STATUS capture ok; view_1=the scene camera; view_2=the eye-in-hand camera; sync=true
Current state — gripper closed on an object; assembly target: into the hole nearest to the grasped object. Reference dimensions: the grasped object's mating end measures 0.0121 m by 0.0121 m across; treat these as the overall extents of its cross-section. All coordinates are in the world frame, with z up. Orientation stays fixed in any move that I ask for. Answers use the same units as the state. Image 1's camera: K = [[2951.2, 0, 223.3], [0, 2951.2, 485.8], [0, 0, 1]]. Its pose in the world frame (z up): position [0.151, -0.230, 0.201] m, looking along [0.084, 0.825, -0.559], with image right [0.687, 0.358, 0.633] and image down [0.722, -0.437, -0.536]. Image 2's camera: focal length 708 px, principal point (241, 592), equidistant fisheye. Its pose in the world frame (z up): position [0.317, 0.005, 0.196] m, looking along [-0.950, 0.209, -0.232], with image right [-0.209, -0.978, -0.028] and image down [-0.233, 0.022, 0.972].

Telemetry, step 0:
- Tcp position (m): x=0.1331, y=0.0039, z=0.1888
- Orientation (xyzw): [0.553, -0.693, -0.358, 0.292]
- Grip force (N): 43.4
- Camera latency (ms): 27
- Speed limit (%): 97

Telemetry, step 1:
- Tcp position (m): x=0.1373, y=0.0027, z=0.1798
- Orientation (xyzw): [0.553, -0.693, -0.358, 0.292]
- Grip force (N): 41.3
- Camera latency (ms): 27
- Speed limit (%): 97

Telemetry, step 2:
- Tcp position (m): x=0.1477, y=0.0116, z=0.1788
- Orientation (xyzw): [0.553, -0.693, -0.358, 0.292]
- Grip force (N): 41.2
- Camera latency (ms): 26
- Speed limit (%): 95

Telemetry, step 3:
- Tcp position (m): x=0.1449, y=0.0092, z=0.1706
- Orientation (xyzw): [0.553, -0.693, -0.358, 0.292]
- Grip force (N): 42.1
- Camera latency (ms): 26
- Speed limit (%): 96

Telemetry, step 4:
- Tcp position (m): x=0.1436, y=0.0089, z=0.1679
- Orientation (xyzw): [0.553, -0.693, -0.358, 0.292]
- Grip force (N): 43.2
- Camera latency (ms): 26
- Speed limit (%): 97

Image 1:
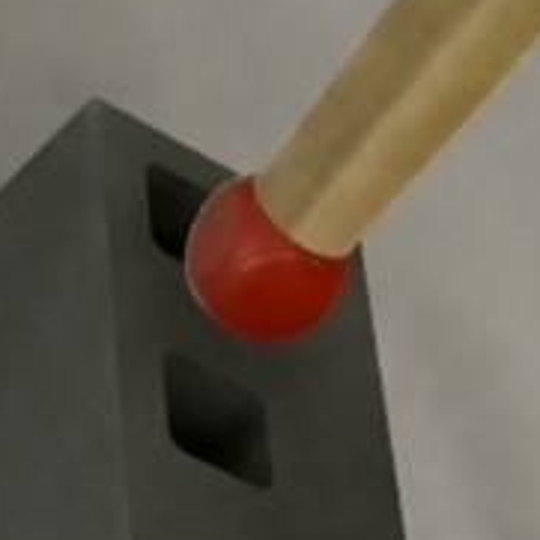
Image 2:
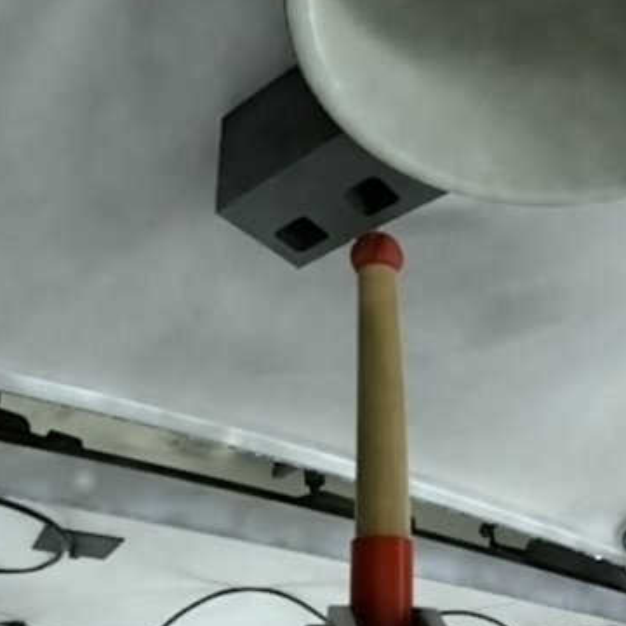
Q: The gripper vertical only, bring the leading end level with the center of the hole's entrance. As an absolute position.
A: x=0.1436, y=0.0089, z=0.1579
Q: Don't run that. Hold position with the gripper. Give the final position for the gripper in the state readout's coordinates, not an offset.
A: x=0.1436, y=0.0089, z=0.1679
